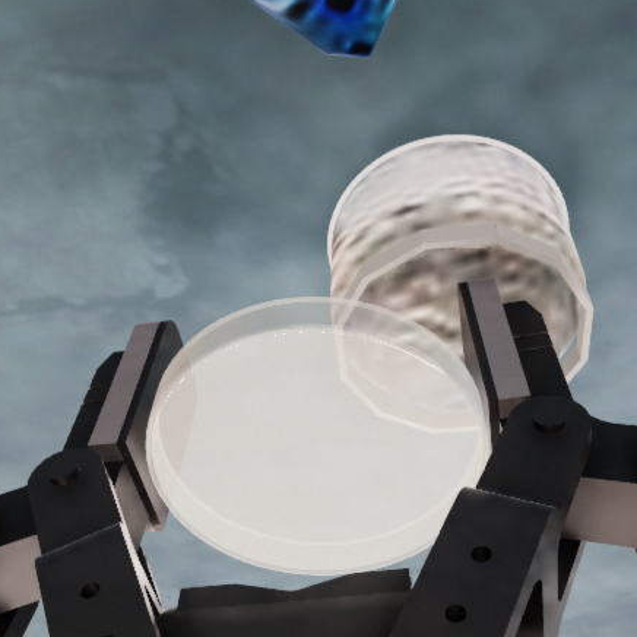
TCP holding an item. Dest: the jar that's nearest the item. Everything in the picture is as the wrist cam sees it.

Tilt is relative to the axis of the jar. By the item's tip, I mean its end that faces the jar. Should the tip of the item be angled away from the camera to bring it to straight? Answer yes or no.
no
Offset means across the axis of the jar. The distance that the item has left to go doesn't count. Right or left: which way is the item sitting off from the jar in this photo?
left
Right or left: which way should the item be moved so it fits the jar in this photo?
right
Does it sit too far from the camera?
No.
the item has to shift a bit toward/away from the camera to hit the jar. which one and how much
away, 4.1 mm
